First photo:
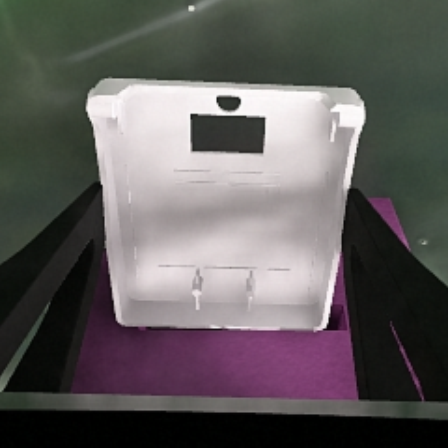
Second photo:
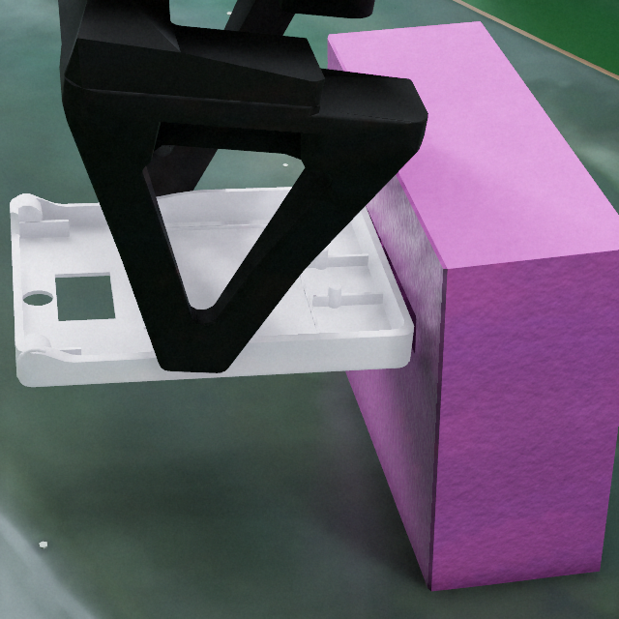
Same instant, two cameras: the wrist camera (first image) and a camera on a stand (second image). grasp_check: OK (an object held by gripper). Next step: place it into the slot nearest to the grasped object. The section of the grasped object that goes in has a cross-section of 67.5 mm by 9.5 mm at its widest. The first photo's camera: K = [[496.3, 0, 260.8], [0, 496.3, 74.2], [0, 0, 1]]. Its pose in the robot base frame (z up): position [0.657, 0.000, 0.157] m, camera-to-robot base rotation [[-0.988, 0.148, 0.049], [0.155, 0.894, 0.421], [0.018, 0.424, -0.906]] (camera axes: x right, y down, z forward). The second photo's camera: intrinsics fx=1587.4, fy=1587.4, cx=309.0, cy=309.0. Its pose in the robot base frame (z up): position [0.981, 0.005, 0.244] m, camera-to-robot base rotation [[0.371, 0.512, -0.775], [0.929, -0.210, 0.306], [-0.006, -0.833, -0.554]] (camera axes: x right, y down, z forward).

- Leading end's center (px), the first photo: (223, 316)
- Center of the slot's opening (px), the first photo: (243, 316)
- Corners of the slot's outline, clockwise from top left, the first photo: (144, 302), (343, 304), (348, 330), (137, 329)
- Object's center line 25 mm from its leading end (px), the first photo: (224, 264)
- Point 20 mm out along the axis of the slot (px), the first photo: (244, 272)
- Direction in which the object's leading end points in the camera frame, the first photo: [-0.05, 0.87, 0.48]
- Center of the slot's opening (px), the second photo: (380, 257)
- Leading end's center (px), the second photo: (383, 270)
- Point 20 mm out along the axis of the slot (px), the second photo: (299, 266)
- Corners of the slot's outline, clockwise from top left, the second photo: (350, 172), (416, 317), (415, 354), (350, 207)
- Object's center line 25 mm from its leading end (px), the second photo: (280, 274)
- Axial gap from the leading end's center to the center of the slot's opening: 1 mm
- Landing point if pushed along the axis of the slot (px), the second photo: (387, 269)
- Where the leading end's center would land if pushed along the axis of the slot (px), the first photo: (223, 318)

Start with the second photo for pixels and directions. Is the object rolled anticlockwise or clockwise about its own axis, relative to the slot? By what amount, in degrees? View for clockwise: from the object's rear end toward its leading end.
0°

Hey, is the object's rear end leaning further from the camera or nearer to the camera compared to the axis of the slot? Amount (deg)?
1° nearer

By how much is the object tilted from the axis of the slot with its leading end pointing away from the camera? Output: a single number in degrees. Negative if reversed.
1

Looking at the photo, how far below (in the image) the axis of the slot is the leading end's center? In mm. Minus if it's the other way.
3

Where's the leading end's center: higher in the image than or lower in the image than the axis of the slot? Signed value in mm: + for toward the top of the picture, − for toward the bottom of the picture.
-3

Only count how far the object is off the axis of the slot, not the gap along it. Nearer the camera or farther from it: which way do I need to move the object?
Farther from it.

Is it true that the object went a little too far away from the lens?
No

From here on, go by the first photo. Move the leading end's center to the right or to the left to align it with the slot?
Right

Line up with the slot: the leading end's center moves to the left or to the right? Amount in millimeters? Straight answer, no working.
7 mm right

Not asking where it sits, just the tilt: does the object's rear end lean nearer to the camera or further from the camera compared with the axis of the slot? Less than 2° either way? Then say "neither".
Nearer

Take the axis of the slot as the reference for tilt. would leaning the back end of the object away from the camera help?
yes

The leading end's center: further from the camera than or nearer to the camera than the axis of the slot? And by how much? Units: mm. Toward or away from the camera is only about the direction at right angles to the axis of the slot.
1 mm nearer
